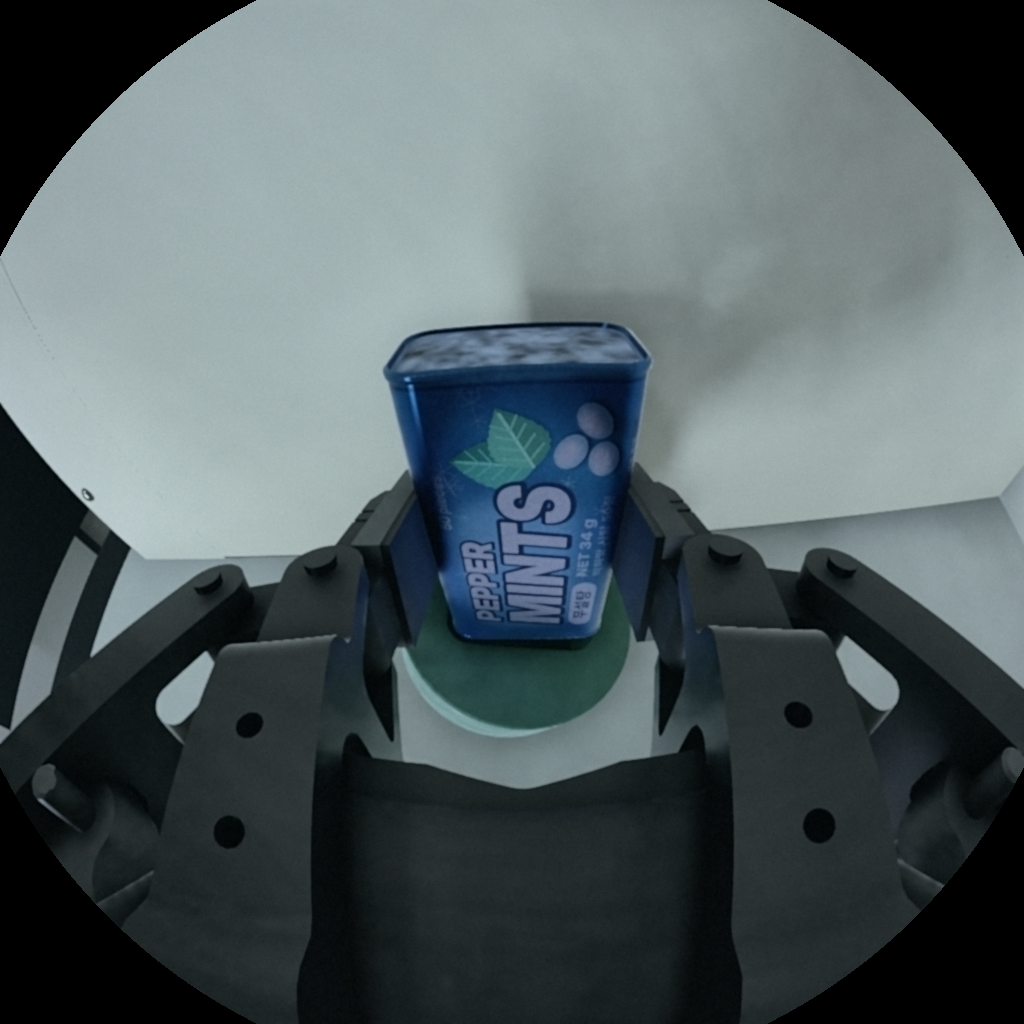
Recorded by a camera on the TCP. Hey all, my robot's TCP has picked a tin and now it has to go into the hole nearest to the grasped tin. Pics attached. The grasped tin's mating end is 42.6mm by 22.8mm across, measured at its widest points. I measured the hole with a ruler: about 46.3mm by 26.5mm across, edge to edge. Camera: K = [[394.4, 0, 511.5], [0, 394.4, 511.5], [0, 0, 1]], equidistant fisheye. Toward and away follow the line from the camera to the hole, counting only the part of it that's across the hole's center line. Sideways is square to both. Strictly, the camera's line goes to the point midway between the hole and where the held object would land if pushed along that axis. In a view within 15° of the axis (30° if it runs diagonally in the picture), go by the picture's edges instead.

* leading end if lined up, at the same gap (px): [527, 598]
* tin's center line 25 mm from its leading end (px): [526, 551]
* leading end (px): [526, 605]
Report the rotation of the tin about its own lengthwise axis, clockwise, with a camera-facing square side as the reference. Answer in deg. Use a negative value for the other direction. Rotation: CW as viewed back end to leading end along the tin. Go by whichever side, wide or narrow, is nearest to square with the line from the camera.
-0.4
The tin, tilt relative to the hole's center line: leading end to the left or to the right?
right
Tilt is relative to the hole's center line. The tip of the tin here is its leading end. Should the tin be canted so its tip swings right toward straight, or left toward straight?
Left
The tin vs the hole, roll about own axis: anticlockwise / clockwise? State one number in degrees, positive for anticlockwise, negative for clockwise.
-1.2
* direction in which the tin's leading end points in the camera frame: [0.03, 0.72, 0.69]
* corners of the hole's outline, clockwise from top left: [452, 562], [587, 577], [593, 651], [444, 640]
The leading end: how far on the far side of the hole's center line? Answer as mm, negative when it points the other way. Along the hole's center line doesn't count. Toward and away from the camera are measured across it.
-2
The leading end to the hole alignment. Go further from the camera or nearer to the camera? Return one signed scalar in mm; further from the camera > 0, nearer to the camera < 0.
2
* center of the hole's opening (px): [522, 607]
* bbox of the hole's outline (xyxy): [444, 562, 593, 651]
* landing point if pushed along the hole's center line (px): [520, 614]
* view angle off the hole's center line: 27.2°
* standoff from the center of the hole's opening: 7 mm
